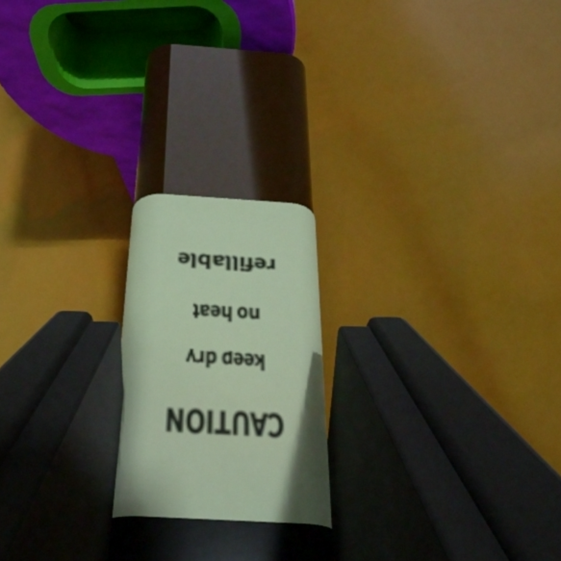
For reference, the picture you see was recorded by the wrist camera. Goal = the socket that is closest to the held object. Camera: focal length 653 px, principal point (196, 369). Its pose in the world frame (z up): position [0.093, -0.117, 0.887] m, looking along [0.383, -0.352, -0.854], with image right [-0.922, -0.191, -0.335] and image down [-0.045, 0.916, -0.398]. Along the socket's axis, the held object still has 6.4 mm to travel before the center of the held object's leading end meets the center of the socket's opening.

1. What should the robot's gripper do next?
Twist the held object 8° counterclockwise, as seen from its tail end. Move the held object 13.6 mm left. Then slide it straight in.
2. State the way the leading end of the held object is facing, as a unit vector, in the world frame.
[0.17, -0.99, 0.00]
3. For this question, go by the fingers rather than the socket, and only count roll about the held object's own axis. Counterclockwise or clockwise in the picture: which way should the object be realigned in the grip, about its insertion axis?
counterclockwise
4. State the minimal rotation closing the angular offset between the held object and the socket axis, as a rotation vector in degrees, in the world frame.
[0, 0, 2]
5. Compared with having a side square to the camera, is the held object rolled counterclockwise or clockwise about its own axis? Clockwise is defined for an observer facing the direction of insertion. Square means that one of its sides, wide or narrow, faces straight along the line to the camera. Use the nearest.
Clockwise
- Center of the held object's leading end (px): (225, 79)
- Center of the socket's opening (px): (137, 50)
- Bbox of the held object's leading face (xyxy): [146, 43, 306, 111]
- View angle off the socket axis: 39°
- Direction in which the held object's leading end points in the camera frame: [0.03, -0.91, 0.41]
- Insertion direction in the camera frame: [0.01, -0.91, 0.42]
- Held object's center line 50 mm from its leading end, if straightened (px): (230, 380)
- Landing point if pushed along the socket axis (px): (224, 49)
